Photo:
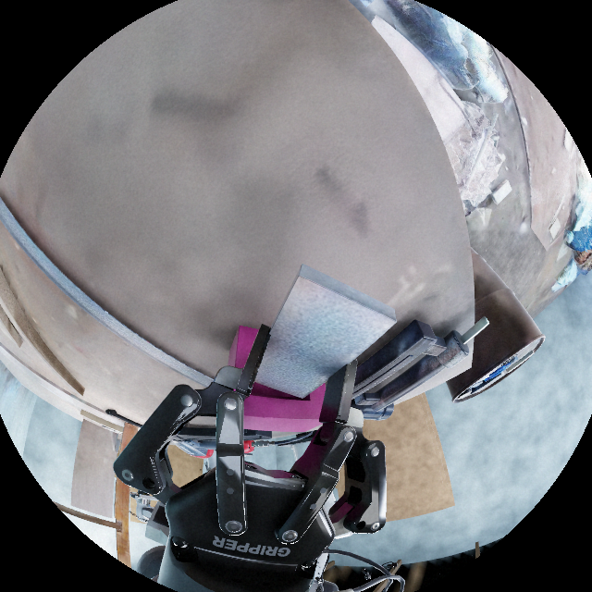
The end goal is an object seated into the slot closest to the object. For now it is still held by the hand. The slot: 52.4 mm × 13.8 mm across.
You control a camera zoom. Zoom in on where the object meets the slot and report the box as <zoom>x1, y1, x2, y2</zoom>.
<zoom>200, 230, 400, 430</zoom>
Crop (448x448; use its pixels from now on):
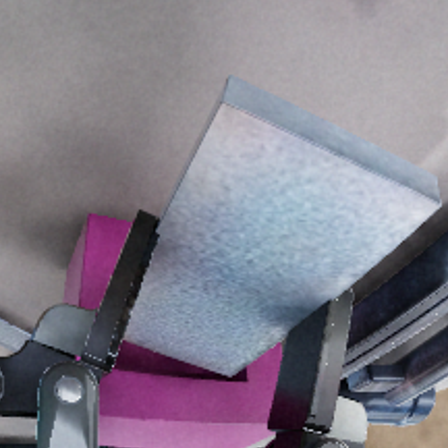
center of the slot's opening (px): [181, 360]
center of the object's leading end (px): [171, 346]
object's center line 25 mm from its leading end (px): [195, 320]
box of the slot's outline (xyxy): [109, 332, 248, 382]
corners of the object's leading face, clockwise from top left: [111, 313], [235, 356], [231, 377], [104, 333]
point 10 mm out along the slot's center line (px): [191, 350]
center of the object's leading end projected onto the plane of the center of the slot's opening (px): [165, 353]
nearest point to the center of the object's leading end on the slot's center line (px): [188, 353]

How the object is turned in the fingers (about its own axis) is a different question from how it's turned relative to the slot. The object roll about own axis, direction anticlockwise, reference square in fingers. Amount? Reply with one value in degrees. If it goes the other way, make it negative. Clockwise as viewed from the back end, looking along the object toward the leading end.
0

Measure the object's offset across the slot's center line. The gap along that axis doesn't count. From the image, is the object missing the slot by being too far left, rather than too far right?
Yes

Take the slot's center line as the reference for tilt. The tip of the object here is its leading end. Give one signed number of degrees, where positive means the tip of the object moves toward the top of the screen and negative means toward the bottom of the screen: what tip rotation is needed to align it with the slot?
-4

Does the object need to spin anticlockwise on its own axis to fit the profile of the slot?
yes

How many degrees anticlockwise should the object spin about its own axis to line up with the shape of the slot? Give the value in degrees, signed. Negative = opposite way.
14

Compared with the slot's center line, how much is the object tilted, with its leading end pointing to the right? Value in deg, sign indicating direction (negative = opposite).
3

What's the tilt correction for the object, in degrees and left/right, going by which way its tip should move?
3° left
